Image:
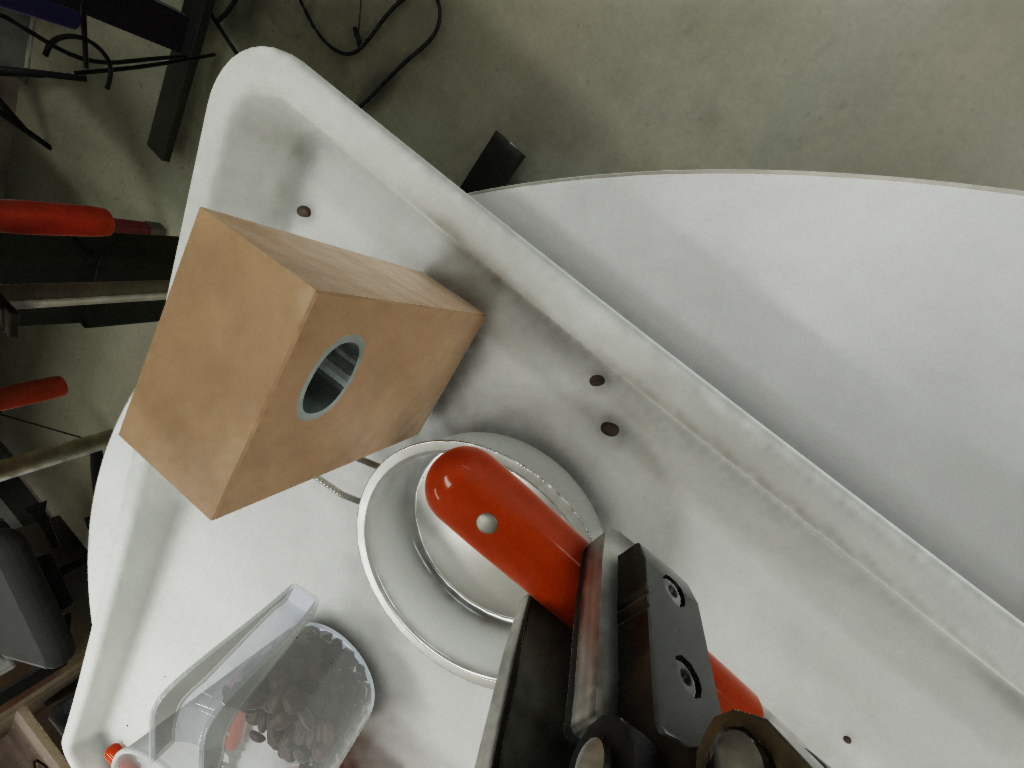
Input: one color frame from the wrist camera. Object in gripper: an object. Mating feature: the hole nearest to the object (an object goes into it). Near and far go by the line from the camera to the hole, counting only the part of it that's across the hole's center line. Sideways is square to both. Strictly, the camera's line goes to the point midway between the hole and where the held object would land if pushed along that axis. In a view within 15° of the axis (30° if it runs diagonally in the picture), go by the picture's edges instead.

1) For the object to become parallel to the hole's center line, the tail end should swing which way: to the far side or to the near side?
Near side
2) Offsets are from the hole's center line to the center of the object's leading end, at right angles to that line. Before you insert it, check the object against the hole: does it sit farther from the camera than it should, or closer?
Farther
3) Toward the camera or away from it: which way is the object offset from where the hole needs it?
Away
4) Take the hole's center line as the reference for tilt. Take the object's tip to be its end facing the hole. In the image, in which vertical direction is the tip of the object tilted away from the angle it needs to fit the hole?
Up
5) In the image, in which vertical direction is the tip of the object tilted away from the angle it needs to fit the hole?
Up
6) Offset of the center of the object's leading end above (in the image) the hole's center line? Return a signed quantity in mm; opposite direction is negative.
-0.4
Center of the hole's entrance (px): [331, 378]
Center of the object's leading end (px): [435, 460]
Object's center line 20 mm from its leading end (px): [504, 520]
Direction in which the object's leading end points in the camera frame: [-0.76, -0.65, 0.02]
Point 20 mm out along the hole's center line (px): [399, 430]
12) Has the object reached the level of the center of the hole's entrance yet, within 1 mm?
No
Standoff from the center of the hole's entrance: 29.3 mm
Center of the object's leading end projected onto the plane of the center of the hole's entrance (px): [338, 385]
